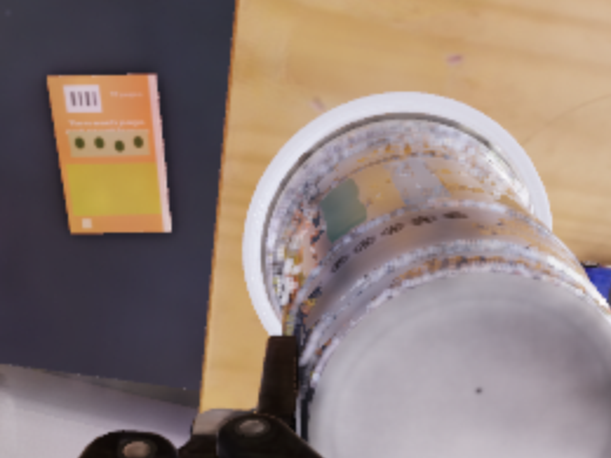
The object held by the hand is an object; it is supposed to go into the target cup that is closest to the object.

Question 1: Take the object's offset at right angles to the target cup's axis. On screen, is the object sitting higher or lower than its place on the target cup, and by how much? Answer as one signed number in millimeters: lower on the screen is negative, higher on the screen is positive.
+5.4 mm
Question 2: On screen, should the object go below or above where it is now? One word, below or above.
below
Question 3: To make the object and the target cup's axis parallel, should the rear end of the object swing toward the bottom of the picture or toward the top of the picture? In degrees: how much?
up, 1°
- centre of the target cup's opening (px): (397, 257)
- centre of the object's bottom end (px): (397, 256)
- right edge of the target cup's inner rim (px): (544, 257)
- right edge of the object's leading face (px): (535, 256)
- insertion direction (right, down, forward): [0.01, -0.38, 0.92]
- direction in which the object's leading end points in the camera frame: [0.00, -0.41, 0.91]
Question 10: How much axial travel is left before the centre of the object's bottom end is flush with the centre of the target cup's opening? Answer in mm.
Unclear at this size: probably 10 to 38 mm. A closer look would settle it.
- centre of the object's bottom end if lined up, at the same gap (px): (403, 271)
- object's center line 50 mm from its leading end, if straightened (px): (416, 300)
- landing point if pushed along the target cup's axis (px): (392, 243)
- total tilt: 1°
